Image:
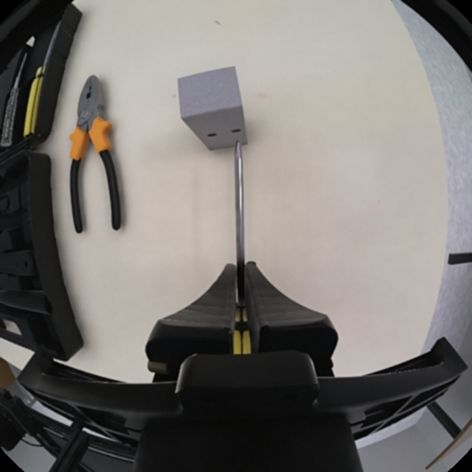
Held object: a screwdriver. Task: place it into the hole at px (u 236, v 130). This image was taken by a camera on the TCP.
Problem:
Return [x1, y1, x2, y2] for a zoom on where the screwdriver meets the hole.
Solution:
[200, 100, 310, 210]
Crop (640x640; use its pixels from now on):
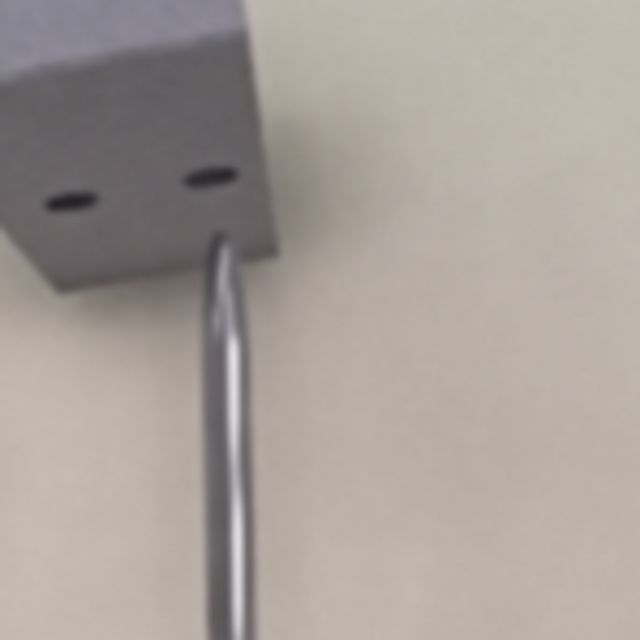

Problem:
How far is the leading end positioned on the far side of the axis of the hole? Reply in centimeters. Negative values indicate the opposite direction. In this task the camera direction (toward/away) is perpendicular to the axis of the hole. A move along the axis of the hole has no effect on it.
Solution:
-0.93

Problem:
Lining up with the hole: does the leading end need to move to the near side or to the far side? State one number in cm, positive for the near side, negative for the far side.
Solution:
-0.93

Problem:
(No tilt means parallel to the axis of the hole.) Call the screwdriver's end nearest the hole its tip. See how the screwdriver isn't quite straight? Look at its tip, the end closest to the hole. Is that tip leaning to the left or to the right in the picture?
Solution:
Right

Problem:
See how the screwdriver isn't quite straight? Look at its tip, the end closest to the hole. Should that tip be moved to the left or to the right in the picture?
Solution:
Left

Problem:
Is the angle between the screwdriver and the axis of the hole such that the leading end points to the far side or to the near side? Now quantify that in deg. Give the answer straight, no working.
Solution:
0 degrees

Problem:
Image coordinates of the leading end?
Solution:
[222, 233]

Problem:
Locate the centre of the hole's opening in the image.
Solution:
[211, 177]

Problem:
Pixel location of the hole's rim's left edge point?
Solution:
[182, 181]

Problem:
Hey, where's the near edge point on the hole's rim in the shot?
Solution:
[209, 167]

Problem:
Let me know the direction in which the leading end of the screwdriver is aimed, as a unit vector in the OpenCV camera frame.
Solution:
[-0.02, -0.99, -0.13]

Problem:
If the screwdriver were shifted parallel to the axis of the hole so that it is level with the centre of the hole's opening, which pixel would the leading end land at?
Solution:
[208, 145]

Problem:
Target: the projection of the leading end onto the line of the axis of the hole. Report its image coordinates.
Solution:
[224, 260]

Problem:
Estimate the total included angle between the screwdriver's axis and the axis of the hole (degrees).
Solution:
7
